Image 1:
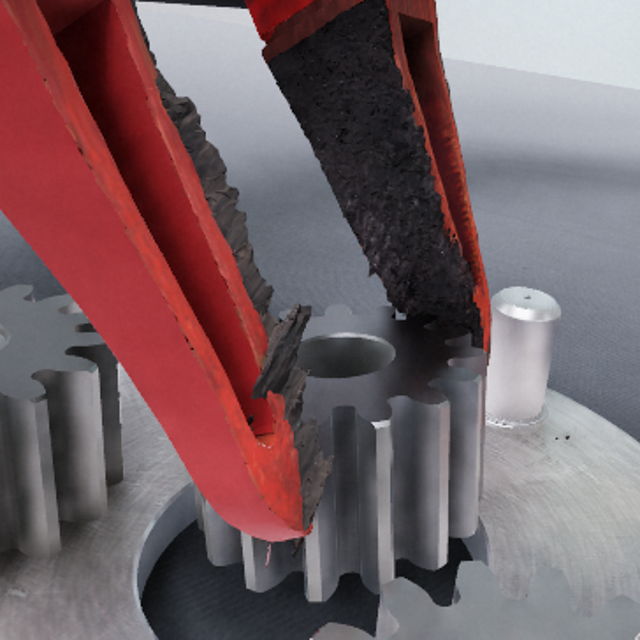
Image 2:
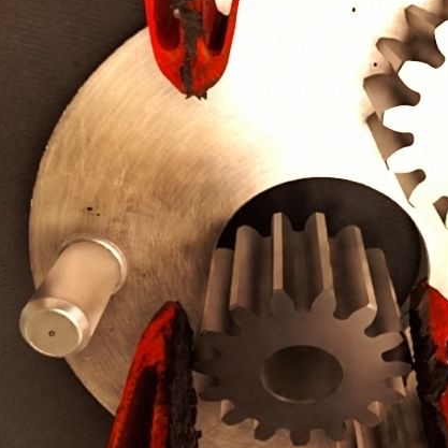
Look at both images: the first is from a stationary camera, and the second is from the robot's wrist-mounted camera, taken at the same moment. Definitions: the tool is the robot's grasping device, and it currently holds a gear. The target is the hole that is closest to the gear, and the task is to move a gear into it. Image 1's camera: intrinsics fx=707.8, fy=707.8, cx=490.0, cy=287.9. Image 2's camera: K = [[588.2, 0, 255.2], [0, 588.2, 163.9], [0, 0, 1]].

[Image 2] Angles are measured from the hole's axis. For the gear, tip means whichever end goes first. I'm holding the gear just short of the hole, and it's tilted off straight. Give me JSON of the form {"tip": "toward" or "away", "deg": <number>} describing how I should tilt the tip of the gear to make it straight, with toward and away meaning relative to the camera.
{"tip": "away", "deg": 7}

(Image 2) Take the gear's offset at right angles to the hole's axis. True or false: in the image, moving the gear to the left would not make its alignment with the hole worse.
False

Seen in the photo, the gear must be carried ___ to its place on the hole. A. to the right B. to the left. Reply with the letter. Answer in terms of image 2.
A

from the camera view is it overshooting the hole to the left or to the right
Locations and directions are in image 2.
to the left
